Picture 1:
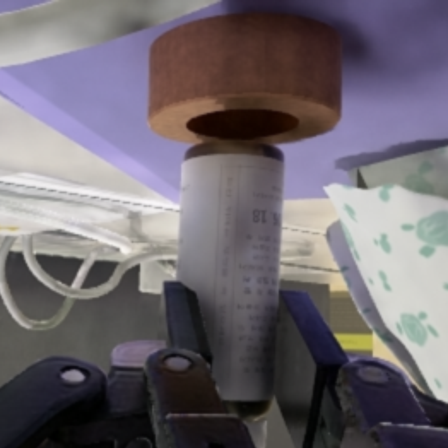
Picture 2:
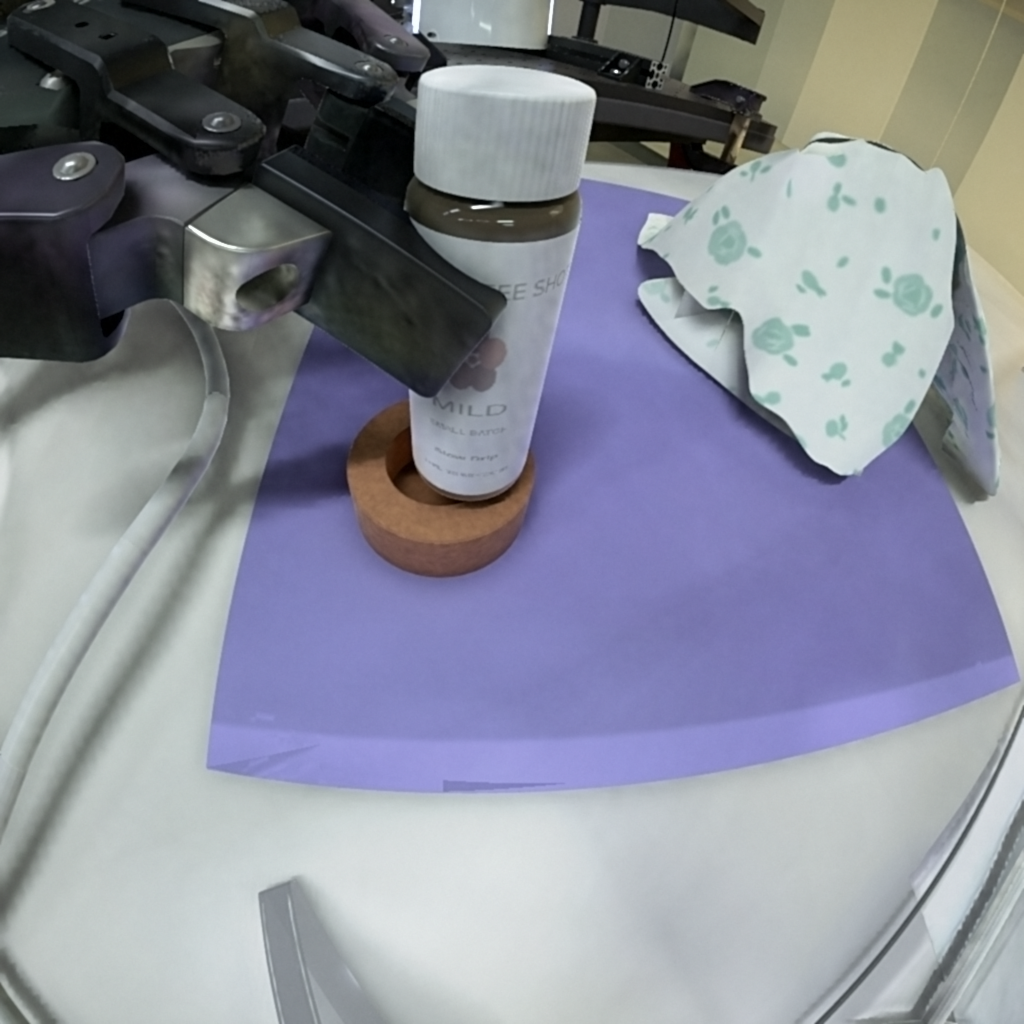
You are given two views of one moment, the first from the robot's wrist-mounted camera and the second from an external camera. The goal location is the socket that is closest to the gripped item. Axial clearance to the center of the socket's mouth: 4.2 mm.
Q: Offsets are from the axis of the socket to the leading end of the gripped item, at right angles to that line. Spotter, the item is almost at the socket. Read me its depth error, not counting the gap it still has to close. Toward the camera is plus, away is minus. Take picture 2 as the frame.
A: +2.7 mm
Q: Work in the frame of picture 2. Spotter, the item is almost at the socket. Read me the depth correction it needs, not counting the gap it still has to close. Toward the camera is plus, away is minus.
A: -2.7 mm
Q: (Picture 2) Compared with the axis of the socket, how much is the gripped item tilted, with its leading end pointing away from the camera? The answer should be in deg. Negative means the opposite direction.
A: +2
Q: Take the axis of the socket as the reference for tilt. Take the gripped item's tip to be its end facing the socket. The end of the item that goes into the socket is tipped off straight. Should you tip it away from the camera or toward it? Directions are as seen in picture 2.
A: toward
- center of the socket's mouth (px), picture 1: (241, 124)
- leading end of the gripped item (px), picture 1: (233, 150)
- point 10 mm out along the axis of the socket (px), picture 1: (240, 168)
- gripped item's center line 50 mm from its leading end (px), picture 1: (222, 361)
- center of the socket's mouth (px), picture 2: (441, 459)
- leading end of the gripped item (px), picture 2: (469, 458)
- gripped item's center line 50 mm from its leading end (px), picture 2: (488, 251)
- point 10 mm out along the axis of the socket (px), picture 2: (442, 429)
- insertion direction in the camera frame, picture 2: [-0.13, 0.54, 0.83]
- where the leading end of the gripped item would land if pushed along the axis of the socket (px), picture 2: (468, 470)
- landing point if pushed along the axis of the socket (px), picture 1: (234, 132)
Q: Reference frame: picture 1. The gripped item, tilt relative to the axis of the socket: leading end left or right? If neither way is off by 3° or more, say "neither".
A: neither
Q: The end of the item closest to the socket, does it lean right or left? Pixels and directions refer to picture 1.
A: It leans right.
